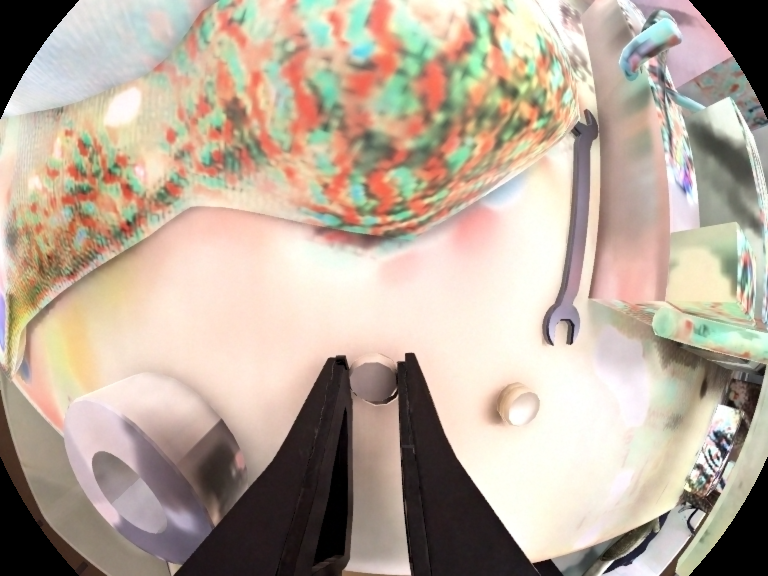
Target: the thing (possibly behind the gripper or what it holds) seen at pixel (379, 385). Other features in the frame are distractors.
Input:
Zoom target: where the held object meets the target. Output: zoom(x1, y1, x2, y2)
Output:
zoom(280, 280, 410, 410)
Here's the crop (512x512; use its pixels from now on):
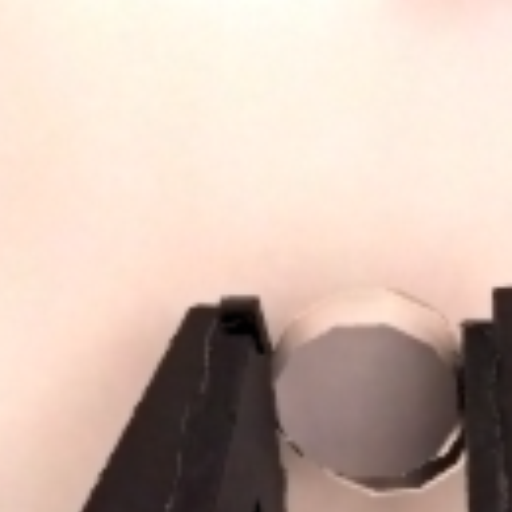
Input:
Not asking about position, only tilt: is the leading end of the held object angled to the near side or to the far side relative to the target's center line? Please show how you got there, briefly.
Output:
If it were straight, the held object would be seen about 18° from end-on
It's seen about 30° from end-on
Its tail end leans 30 - 18 = 12° to the far side, so its leading end points to the near side
Answer: near side
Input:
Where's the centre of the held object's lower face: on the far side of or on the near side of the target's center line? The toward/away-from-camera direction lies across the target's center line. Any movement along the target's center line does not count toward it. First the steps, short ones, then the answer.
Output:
Leading end at (370, 375), target at (393, 415)
Gap along the axis ≈ 4.4 mm
Pushed straight on, it lands at (367, 360)
Its miss has a component of 59.3 px to the near side
Scale that way ≈ 11.14 px/mm
Offset = 59.3 / 11.14 = 5.3 mm
Answer: near side
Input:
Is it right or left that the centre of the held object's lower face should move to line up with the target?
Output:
right
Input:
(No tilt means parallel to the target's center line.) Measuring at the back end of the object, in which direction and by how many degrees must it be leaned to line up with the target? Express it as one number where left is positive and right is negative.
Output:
-9°
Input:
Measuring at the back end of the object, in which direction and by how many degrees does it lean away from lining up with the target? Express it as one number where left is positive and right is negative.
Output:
+9°
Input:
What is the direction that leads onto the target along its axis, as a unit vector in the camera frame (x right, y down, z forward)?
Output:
[-0.09, 0.00, 1.00]
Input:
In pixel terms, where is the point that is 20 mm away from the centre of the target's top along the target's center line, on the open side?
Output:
(415, 509)
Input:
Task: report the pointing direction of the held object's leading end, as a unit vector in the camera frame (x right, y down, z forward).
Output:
[0.02, -0.22, 0.98]
